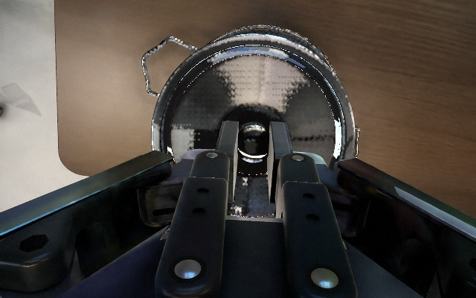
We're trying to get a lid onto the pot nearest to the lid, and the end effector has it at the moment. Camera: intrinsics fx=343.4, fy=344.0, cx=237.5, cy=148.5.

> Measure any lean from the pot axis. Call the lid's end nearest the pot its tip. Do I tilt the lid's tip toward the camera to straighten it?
Yes.

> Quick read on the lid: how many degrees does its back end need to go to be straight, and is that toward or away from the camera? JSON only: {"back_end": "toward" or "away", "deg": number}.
{"back_end": "away", "deg": 12}

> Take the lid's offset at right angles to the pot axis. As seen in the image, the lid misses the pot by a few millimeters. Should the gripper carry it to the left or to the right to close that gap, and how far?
To the right, 6.9 mm

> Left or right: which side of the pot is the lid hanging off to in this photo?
left
